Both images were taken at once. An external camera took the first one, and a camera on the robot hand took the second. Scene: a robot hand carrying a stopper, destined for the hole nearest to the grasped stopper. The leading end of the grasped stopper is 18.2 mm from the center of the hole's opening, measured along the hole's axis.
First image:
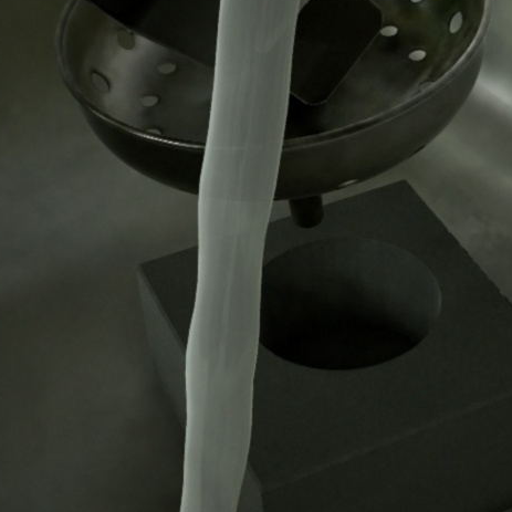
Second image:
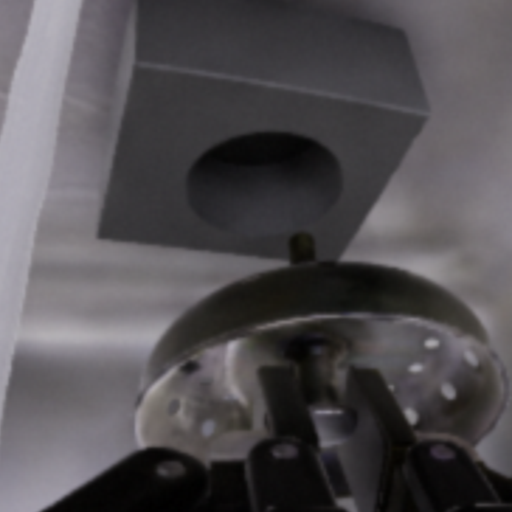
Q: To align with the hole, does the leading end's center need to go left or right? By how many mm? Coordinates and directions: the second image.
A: 8 mm left
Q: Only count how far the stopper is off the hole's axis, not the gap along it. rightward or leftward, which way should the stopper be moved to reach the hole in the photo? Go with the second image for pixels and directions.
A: leftward
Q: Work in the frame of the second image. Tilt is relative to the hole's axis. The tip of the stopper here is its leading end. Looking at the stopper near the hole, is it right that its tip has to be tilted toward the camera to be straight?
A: Yes
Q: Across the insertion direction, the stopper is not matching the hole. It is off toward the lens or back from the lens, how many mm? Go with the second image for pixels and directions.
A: Toward the lens, 1 mm.
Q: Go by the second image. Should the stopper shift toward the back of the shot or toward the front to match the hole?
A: Toward the back
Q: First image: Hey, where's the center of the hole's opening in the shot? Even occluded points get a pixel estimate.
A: [342, 299]
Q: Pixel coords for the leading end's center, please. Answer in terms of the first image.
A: [308, 220]
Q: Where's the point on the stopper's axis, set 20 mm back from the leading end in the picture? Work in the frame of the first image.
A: [296, 144]
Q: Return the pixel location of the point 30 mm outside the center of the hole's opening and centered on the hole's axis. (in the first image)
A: [336, 186]
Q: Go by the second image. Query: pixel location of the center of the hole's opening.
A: [264, 187]
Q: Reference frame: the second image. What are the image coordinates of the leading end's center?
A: [300, 238]
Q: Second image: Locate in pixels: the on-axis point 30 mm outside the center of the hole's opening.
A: [274, 284]
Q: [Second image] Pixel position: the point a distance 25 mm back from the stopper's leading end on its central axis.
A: [311, 322]
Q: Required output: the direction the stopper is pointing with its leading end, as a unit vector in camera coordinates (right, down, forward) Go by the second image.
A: [0.01, -0.79, 0.61]
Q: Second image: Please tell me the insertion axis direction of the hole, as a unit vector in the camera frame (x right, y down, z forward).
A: [0.00, -0.84, 0.54]
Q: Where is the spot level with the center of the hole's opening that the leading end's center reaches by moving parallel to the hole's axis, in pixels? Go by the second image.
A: [293, 182]
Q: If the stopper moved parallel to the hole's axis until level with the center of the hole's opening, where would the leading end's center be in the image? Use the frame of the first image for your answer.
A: [313, 286]
